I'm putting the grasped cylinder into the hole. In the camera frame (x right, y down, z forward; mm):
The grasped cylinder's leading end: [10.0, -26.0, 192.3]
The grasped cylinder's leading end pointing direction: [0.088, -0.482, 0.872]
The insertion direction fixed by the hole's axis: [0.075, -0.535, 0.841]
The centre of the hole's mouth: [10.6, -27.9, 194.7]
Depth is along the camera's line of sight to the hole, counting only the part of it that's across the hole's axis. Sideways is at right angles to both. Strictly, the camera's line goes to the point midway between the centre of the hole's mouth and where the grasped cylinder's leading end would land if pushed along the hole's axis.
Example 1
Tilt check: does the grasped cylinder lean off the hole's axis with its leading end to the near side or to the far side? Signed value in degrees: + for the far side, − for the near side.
+3

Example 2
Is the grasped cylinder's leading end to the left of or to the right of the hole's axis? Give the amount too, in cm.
0.03 cm left

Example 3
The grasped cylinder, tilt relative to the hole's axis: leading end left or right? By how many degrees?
1° right
